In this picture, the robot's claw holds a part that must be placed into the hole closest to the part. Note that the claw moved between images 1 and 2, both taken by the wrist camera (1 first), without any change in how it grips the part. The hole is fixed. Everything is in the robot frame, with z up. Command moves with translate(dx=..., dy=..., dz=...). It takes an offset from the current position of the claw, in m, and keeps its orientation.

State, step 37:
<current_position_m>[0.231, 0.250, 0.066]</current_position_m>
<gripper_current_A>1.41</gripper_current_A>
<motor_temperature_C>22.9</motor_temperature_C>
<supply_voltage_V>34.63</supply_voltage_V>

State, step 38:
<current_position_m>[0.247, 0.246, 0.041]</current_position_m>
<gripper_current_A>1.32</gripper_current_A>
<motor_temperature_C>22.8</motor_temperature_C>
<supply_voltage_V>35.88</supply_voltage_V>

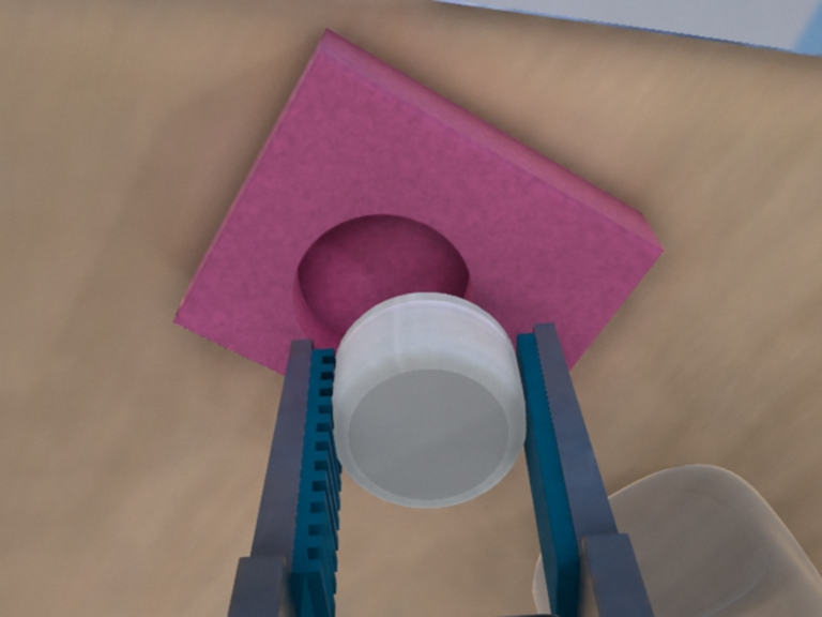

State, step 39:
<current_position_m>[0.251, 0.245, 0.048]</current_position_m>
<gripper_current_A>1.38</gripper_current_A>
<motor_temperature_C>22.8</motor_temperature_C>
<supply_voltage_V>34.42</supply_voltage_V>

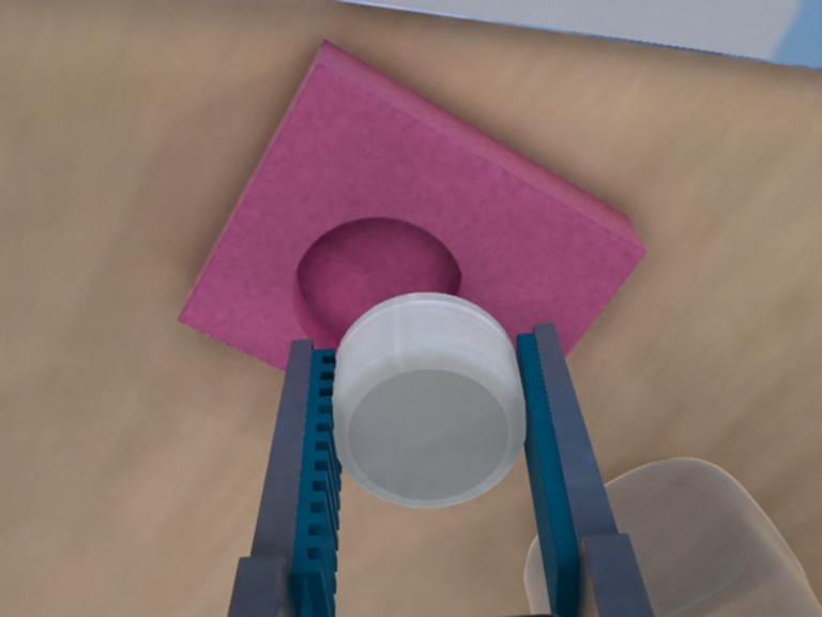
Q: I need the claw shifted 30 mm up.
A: translate(dx=0.000, dy=0.000, dz=0.030)
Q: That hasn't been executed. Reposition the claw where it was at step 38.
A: translate(dx=-0.004, dy=0.001, dz=-0.007)
